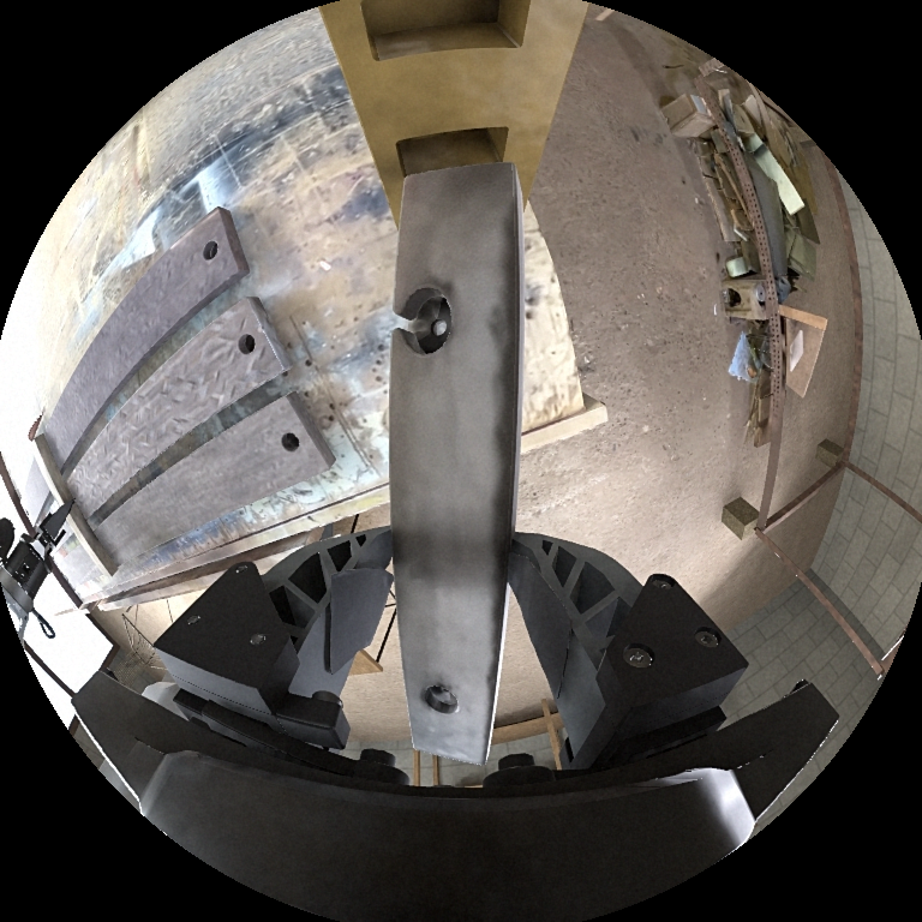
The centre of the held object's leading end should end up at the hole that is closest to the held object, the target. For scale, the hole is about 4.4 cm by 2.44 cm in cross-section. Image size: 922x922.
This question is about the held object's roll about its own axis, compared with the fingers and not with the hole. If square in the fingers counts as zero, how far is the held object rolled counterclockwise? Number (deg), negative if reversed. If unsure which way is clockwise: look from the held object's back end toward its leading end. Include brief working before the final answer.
Across its leading end, its midline runs from (415, 189) to (516, 175)
Square in the fingers, that would run from (411, 181) to (515, 183)
So it's rolled about 16° counterclockwise
=> +16

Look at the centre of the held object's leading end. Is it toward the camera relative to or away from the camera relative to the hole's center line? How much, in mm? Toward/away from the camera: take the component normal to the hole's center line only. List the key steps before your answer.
Leading end at (463, 180), hole at (453, 151)
Gap along the axis ≈ 19.1 mm
Pushed straight in, it lands at (453, 150)
Its miss has a component of 0.6 px toward the camera
Scale that way ≈ 1.57 px/mm
Offset = 0.6 / 1.57 = 0.4 mm
=> Toward, 0.4 mm

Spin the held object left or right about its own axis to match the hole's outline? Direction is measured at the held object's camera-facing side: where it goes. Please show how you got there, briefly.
Across its leading end, its midline runs from (415, 189) to (516, 175)
Matched to the hole, that would run from (411, 181) to (515, 183)
So it's rolled about 17° left
=> Right

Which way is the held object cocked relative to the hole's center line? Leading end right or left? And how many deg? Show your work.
Leading end at (463, 180)
50 mm back along its center line: (460, 294)
If it were straight, that would be at (496, 288)
The difference has a component of 36.4 px left
At about 2.99 px/mm, that's 36.4 / 2.99 = 12.2 mm
Its back end leans asin(12.2 / 50) = 14° that way, so its leading end points right
=> Right, 14 degrees

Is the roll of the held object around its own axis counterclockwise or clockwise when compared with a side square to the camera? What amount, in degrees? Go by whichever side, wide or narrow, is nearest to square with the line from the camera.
Counterclockwise, 17 degrees

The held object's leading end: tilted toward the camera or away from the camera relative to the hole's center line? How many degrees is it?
Toward, 1 degree
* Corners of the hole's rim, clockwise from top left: (394, 141), (509, 126), (502, 164), (403, 179)
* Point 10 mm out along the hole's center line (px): (458, 166)
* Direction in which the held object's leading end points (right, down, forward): [0.02, -0.98, -0.18]
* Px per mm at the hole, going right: 2.5
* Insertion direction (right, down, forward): [-0.21, -0.97, -0.11]
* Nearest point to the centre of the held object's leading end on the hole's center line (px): (463, 181)
